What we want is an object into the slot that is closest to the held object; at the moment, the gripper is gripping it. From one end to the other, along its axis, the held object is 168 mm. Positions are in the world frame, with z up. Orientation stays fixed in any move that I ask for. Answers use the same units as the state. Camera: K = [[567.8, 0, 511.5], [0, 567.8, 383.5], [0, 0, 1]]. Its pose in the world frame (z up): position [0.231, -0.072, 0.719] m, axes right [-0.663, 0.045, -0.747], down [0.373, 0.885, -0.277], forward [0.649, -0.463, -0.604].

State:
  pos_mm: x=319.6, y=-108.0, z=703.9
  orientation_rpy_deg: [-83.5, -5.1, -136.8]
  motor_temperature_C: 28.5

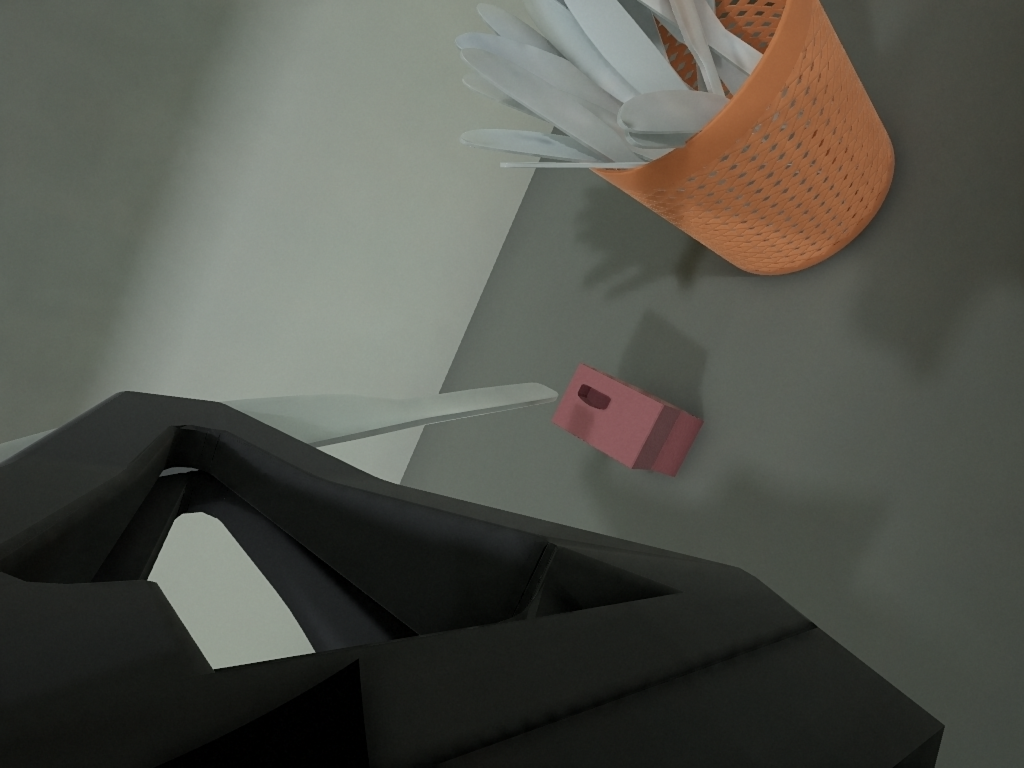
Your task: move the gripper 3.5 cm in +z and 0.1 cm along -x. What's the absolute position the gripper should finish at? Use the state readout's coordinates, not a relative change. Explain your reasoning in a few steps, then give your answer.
Now at x=319.6, y=-108.0, z=703.9
Move by x=-1.0, y=0.0, z=35.0
x: 319.6 - 1.0 = 318.6
y: -108.0 + 0.0 = -108.0
z: 703.9 + 35.0 = 738.9
Final answer: x=318.6, y=-108.0, z=738.9
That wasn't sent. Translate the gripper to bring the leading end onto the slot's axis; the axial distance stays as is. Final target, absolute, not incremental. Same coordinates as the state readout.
x=323.6, y=-113.2, z=706.4
